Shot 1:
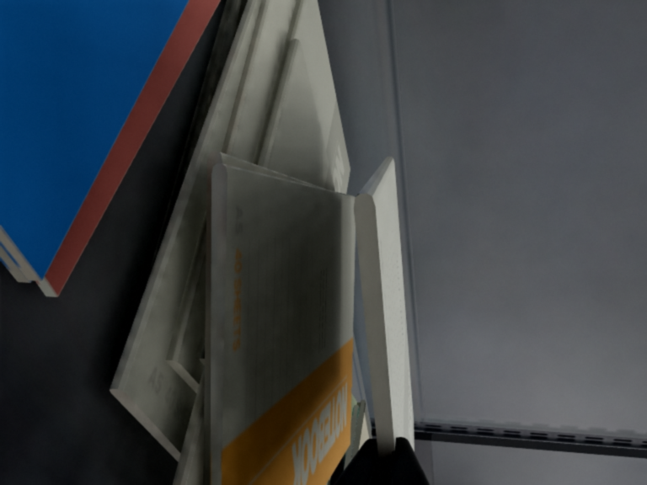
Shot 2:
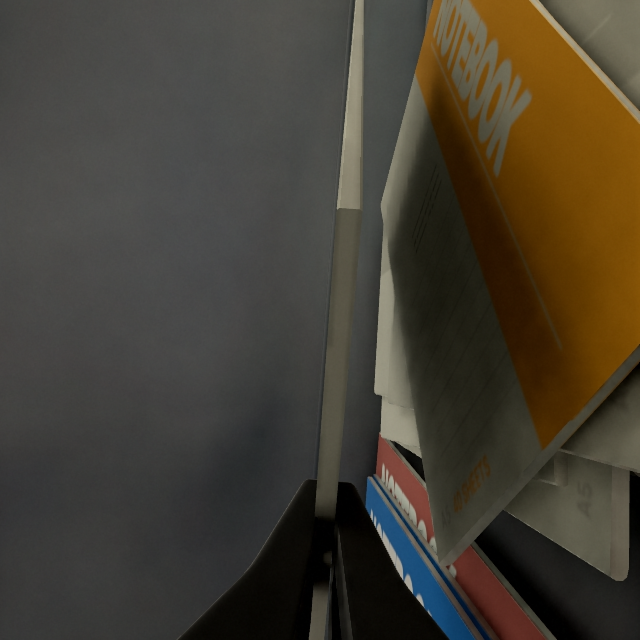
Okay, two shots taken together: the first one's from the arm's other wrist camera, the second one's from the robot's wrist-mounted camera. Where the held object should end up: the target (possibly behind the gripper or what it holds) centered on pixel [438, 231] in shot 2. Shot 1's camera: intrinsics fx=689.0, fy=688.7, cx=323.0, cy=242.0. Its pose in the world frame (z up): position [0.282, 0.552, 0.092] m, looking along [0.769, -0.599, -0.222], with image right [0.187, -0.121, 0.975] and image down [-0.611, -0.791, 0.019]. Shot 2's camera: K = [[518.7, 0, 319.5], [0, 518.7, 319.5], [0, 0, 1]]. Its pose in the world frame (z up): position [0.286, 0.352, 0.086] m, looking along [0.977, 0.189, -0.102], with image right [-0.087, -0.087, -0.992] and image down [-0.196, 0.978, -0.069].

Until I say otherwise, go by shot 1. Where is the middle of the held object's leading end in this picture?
(392, 356)
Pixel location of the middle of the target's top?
(311, 332)
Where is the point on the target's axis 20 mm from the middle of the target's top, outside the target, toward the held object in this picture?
(359, 335)
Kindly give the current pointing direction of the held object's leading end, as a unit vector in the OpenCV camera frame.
[-0.99, 0.09, 0.14]
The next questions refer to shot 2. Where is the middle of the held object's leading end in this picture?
(346, 261)
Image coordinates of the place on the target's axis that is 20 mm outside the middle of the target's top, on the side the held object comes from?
(386, 226)
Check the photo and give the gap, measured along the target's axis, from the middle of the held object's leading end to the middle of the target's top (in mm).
36.7 mm
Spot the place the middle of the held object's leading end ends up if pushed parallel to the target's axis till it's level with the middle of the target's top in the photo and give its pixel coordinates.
(454, 269)
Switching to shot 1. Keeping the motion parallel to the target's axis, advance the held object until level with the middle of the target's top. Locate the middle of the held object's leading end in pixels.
(295, 351)
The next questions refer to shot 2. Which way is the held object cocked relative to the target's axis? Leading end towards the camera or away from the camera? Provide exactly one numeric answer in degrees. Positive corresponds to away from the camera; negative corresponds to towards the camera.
-7.6
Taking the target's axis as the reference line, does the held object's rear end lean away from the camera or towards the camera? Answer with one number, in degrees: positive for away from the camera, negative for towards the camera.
7.6
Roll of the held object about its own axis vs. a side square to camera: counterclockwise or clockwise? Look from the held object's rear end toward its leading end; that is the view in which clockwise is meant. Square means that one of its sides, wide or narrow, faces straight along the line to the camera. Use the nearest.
clockwise
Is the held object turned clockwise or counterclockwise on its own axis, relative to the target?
counterclockwise
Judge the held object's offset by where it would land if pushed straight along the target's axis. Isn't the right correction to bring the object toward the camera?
No
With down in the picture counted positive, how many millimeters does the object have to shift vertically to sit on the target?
-12.9 mm
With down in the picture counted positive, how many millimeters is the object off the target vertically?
12.9 mm
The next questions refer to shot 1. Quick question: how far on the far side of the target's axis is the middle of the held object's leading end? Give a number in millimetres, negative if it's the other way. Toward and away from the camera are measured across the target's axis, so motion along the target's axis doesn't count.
-24.0
